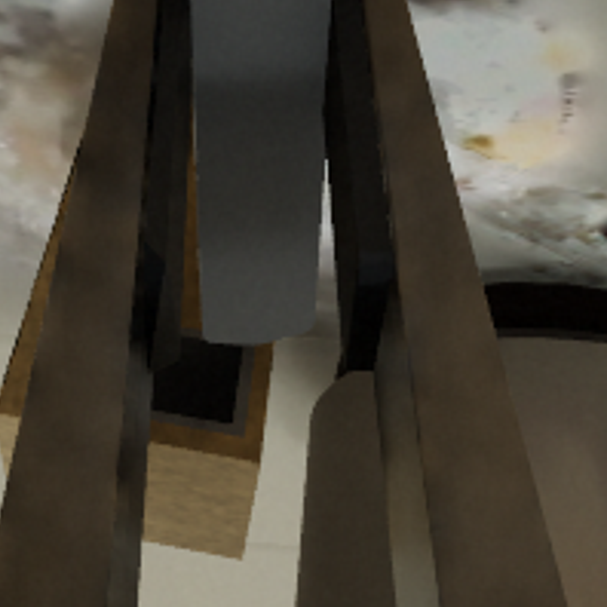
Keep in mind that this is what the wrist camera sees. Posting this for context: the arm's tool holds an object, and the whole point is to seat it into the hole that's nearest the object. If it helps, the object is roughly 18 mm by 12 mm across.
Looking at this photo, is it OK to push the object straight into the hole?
Not yet. Tilt the object's back end 4° right, pivoting on its leading end. Roll it 14° clockwise, as seen from its back end. Move the object 10.6 mm left and 2.5 mm towards the camera. Then guide it straight in.
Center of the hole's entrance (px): [186, 375]
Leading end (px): [254, 307]
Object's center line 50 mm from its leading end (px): [256, 132]
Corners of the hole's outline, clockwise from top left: [143, 328], [243, 346], [232, 424], [126, 405]
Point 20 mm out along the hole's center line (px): [189, 323]
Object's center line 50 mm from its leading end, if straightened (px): [280, 132]
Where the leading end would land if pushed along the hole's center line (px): [245, 367]
